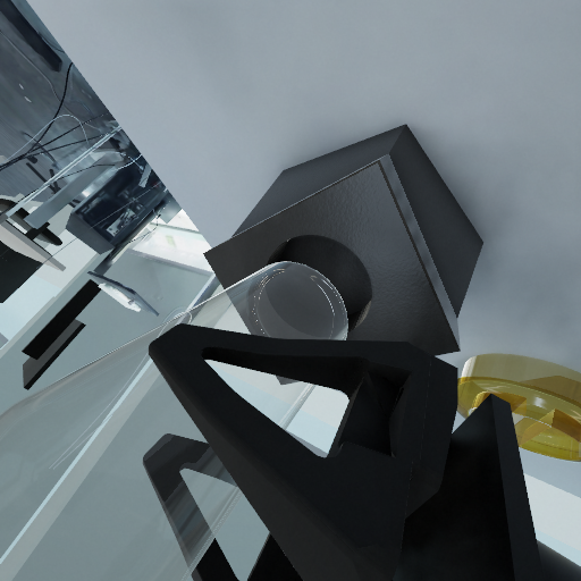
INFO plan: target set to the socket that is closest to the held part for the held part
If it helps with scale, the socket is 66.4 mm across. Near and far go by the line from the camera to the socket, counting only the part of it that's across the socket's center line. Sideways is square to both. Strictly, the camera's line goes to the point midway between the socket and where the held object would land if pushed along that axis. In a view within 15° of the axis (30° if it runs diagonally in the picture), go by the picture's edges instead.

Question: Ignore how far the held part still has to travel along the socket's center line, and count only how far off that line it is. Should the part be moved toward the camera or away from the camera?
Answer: toward the camera
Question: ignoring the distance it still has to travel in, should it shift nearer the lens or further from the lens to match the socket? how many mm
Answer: nearer the lens, 14.0 mm
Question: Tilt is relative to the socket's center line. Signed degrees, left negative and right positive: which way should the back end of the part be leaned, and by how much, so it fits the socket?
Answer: +7°
